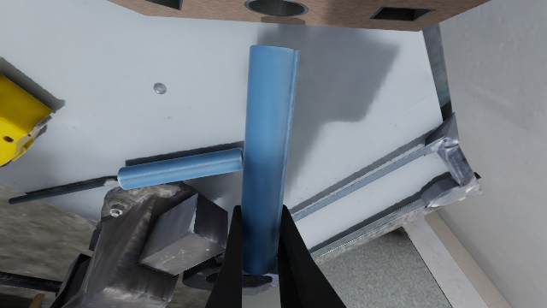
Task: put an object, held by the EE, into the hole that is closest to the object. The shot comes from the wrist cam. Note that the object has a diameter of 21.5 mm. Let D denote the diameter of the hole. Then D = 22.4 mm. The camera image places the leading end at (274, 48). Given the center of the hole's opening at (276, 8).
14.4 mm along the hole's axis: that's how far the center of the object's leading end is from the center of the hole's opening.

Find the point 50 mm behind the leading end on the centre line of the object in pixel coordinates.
(265, 159)
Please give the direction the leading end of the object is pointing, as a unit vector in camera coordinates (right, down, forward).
[0.09, -0.95, -0.31]
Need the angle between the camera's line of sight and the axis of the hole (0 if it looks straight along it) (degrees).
77°
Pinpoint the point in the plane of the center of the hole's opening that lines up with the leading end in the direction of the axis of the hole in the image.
(277, 10)
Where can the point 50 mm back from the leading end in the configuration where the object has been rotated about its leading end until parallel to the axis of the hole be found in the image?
(266, 159)
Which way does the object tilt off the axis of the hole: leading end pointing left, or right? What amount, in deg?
Right, 1°
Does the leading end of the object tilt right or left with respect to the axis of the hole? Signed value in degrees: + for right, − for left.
1
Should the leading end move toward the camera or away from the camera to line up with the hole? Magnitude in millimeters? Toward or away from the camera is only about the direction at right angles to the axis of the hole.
Toward, 3.1 mm
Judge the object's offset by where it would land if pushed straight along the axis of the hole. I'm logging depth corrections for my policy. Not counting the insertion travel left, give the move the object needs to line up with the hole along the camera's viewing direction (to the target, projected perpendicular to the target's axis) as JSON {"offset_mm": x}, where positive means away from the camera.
{"offset_mm": -3.1}
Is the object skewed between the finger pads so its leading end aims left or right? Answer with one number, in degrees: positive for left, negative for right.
0
